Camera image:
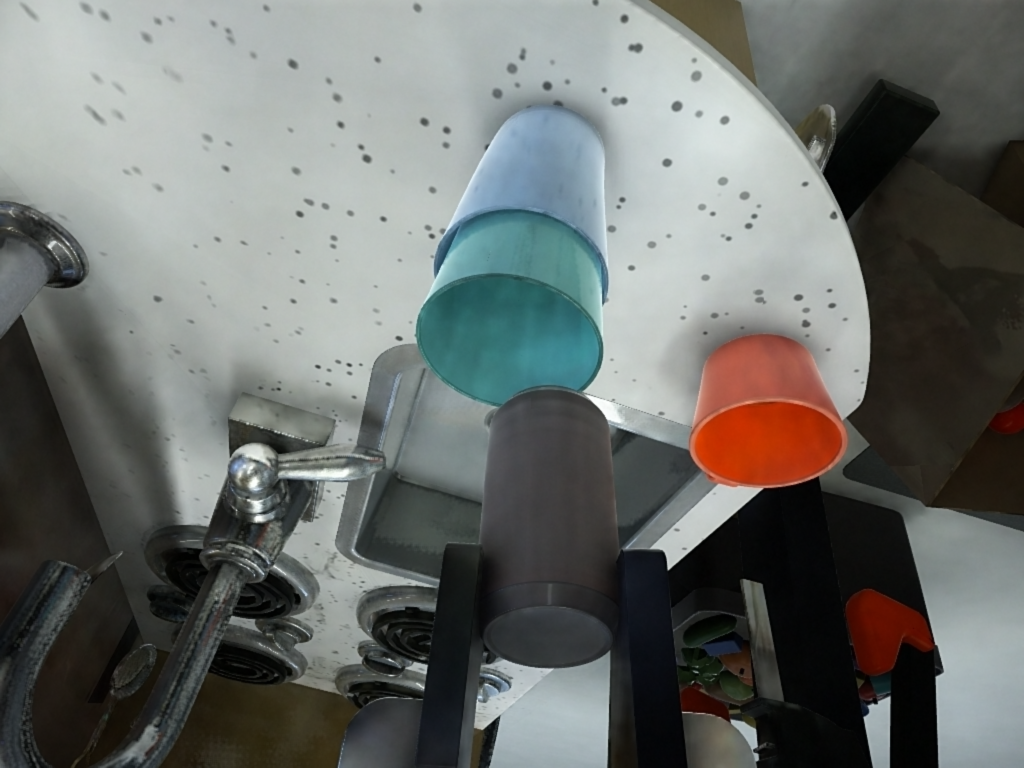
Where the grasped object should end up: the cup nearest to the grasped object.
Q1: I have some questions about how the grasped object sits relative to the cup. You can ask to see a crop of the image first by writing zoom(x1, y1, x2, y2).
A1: zoom(300, 190, 860, 750)
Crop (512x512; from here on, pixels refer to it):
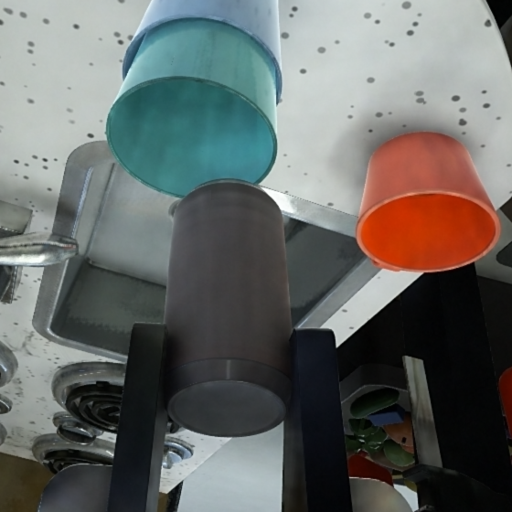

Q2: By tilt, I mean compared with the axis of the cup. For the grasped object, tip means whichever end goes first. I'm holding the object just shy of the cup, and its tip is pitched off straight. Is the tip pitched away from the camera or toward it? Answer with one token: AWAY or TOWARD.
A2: AWAY

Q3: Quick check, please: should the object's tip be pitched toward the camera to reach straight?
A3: Yes

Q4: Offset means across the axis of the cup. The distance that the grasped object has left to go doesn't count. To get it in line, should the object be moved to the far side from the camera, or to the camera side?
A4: To the camera side, 1.2 mm.

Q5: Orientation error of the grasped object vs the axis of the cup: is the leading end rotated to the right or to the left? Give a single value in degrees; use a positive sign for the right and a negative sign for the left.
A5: -5

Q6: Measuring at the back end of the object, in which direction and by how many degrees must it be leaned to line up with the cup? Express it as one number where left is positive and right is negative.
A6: +5°

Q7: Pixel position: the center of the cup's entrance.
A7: (190, 144)

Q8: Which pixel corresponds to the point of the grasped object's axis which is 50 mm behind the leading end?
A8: (226, 392)

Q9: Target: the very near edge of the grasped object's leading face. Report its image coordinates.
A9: (235, 176)

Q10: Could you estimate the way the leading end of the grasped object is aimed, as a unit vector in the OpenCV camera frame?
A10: [0.04, -0.69, 0.73]

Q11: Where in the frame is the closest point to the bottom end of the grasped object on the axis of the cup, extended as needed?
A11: (178, 199)

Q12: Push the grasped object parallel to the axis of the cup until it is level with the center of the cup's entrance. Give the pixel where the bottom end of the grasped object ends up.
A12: (236, 155)
